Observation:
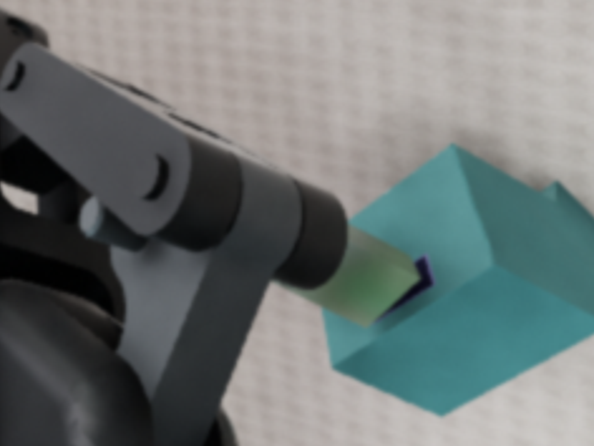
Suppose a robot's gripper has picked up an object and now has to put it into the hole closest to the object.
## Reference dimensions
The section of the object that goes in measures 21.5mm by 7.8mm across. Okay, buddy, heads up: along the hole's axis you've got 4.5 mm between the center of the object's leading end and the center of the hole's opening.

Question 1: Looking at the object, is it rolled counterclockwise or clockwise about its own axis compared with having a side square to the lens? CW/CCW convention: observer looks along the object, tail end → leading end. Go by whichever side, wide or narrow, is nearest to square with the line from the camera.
Clockwise

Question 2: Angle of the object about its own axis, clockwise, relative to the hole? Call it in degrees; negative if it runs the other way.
-11

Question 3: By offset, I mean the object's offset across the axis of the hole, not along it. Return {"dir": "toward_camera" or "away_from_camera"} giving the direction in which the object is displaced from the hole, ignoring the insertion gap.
{"dir": "toward_camera"}

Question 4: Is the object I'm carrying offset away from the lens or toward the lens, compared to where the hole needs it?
It's offset toward the lens.
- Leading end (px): (388, 292)
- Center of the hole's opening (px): (399, 289)
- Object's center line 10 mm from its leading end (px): (361, 278)
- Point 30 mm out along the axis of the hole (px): (315, 248)
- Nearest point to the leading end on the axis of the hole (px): (387, 283)
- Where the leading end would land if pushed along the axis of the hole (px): (400, 298)
